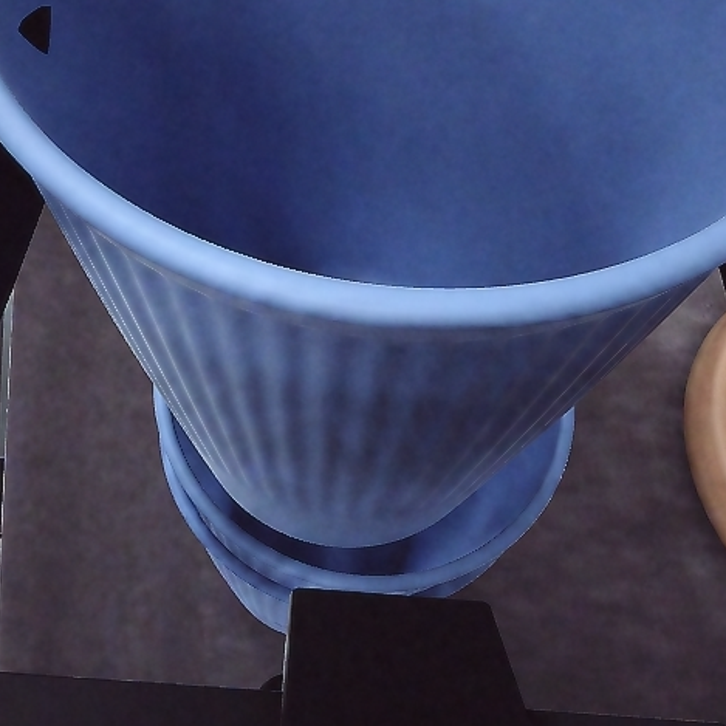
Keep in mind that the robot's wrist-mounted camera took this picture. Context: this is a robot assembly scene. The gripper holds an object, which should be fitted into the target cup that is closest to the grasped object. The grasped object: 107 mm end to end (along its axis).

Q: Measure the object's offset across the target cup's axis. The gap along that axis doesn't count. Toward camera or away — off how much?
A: 9 mm toward the camera.
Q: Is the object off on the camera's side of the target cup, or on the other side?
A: the camera's side
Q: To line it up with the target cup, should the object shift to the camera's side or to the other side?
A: the other side
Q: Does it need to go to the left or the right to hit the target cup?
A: right
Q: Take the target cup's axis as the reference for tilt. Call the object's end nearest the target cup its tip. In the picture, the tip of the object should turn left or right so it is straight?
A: left
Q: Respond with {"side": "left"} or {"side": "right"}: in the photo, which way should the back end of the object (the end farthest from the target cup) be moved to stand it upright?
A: {"side": "right"}
